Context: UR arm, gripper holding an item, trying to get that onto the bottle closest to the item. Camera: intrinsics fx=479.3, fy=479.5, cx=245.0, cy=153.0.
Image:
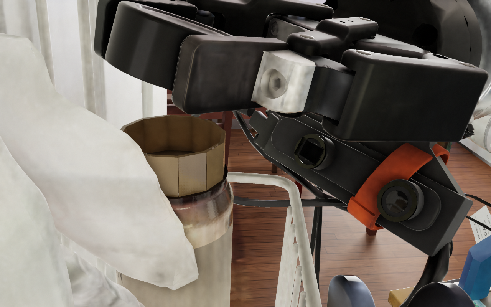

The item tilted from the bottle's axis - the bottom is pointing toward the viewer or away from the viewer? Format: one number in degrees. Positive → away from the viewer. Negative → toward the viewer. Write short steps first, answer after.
If it were straight, the item would be seen about 74° from end-on
It's seen about 80° from end-on
Its back end leans 80 - 74 = 6° away from the viewer, so its bottom points toward the viewer
Answer: -6
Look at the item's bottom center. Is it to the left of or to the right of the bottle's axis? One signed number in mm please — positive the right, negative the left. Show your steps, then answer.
Bottom at [170, 76], bottle at [172, 133]
Gap along the axis ≈ 20.6 mm
Pushed straight on, it lands at [171, 133]
Its miss has a component of 0.8 px to the left
Scale that way ≈ 2.84 px/mm
Offset = 0.8 / 2.84 = 0.3 mm
Answer: -0.3
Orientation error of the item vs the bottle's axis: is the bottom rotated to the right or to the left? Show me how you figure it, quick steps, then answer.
Bottom at [170, 76]
10 mm back along its center line: [179, 48]
If it were straight, that would be at [170, 47]
The difference has a component of 8.8 px to the right
At about 3.06 px/mm, that's 8.8 / 3.06 = 2.9 mm
Its back end leans asin(2.9 / 10) = 17° that way, so its bottom points to the left
Answer: Left
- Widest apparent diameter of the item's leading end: 134 px
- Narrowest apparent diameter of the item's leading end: 24 px
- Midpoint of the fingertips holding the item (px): [131, 50]
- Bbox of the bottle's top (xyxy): [116, 114, 225, 156]
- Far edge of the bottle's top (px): [171, 114]
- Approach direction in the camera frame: [-0.05, 0.91, 0.42]
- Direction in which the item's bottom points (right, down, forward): [-0.32, 0.91, 0.28]
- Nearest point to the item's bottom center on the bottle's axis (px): [171, 77]
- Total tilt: 18°
